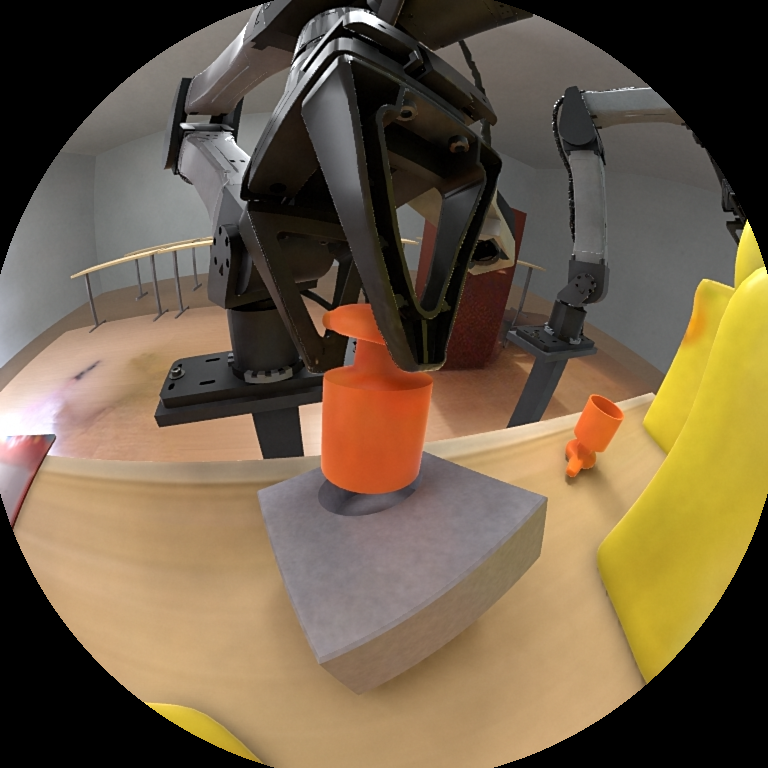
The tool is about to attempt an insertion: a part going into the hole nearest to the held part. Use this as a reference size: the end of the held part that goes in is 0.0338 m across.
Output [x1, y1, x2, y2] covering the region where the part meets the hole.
[210, 310, 490, 590]
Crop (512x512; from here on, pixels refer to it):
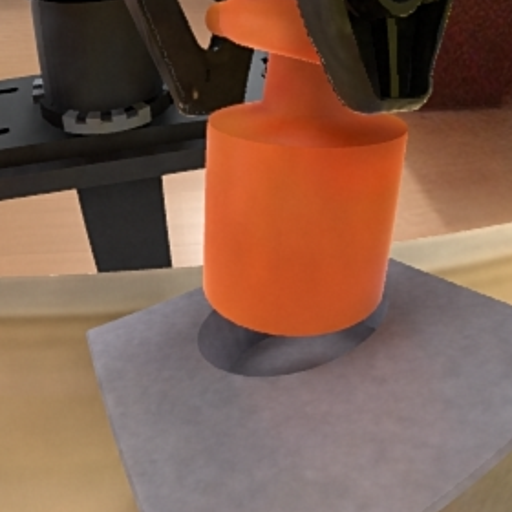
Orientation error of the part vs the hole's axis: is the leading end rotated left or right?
Left
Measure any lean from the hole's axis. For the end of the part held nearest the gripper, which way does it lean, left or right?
right
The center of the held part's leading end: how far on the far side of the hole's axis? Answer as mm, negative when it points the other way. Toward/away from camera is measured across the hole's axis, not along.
-0.6
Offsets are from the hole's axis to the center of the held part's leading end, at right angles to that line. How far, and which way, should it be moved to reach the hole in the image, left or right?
2.1 mm left
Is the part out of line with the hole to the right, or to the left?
right
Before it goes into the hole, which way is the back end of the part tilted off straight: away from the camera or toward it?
The back end is tilted 6° toward the camera.
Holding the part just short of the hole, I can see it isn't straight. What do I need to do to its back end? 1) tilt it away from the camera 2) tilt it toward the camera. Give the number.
1
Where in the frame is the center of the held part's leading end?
[293, 281]
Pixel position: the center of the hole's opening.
[291, 315]
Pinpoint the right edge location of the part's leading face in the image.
[379, 275]
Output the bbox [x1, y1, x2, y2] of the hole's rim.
[197, 268, 388, 376]
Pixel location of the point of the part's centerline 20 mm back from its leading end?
[296, 180]
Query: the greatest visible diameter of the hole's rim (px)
196
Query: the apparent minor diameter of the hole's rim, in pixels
98
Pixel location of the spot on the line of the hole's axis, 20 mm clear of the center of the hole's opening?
[264, 220]
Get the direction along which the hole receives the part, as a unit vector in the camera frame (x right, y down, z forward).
[0.22, 0.96, 0.19]
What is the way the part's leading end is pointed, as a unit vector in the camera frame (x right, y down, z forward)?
[-0.05, 0.97, 0.26]
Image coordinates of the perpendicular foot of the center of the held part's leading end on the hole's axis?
[282, 283]
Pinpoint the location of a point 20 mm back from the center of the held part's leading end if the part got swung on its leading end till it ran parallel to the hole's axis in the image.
[266, 180]
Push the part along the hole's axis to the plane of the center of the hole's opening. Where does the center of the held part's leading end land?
[302, 313]
